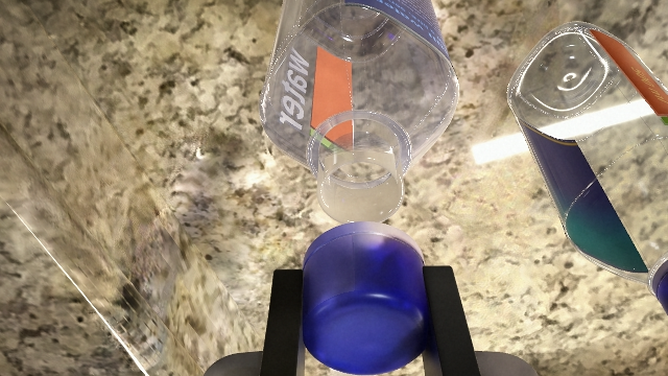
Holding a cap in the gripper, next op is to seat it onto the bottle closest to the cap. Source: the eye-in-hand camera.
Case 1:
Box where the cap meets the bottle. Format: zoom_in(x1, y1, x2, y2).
zoom_in(240, 96, 520, 376)
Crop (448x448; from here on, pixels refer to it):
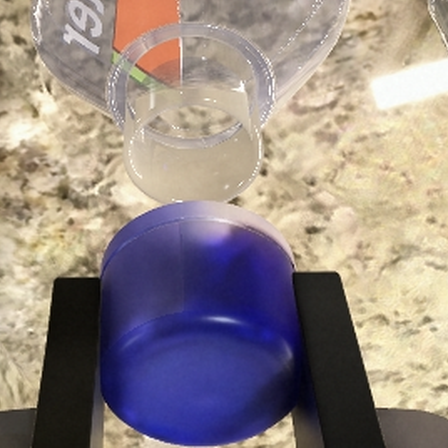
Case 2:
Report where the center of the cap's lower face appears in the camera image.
[197, 273]
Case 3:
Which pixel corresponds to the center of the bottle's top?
[193, 155]
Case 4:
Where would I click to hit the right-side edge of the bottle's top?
[264, 153]
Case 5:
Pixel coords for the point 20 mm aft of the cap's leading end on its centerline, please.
[202, 372]
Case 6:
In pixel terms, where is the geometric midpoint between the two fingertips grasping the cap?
[198, 323]
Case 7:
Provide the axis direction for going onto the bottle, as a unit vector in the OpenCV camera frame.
[0.01, -0.60, 0.80]
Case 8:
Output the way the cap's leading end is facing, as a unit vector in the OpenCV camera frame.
[0.00, -0.60, 0.80]
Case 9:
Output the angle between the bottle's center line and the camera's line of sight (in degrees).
37.6°
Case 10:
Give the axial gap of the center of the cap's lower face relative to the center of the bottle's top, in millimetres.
26.9 mm
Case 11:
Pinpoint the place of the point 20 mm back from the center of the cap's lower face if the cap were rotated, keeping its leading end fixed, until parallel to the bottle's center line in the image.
[200, 372]
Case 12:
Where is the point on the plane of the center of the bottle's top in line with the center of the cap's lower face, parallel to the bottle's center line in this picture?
[193, 167]
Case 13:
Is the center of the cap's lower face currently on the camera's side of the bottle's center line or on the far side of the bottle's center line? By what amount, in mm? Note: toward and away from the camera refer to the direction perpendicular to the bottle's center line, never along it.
Far side, 2.8 mm
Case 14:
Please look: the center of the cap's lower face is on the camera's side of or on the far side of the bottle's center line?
Far side
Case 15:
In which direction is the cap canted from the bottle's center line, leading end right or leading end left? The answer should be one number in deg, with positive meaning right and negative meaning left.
-0.6
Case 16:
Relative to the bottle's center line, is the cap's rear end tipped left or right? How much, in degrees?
Right, 0.6°
